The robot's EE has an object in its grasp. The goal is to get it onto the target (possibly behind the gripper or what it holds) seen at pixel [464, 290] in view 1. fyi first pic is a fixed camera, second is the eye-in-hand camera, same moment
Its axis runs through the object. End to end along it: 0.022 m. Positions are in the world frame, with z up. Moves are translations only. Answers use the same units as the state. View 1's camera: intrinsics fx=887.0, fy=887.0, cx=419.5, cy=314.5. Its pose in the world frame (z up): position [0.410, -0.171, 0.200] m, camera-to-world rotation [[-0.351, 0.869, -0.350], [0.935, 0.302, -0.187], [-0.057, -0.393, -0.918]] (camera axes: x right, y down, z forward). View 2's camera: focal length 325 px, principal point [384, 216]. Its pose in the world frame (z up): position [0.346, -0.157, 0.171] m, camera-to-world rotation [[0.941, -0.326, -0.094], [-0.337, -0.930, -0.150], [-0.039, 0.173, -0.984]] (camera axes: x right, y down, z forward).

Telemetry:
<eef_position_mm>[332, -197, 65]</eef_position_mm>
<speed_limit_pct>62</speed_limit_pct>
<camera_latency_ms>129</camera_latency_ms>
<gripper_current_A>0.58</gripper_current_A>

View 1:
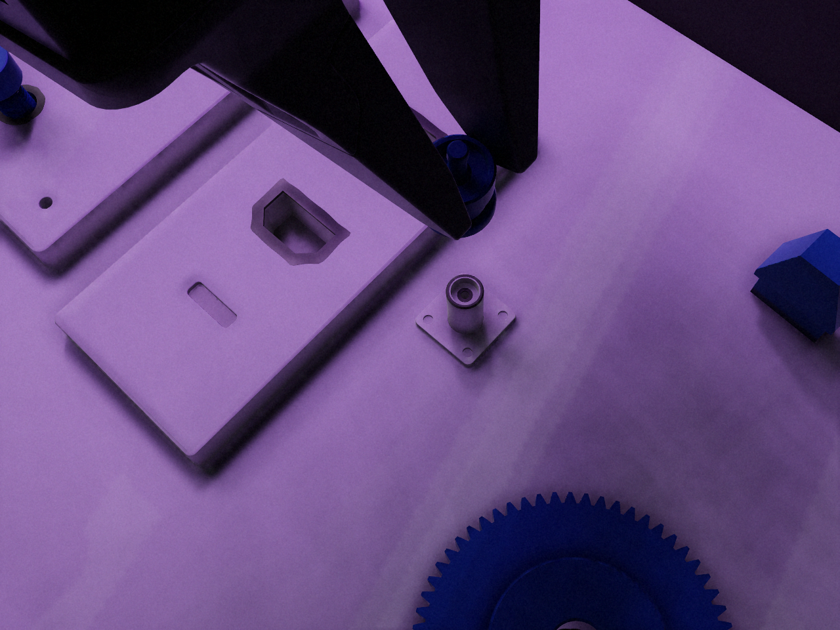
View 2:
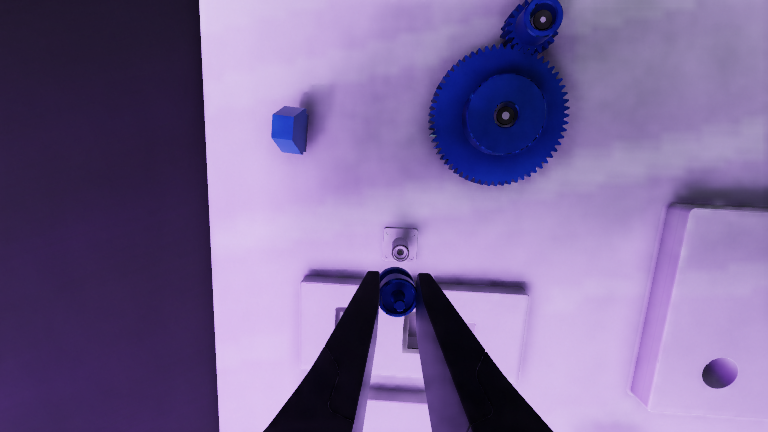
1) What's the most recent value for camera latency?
129 ms
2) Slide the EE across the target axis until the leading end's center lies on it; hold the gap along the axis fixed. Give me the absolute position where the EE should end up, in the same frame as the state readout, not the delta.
[335, -195, 65]
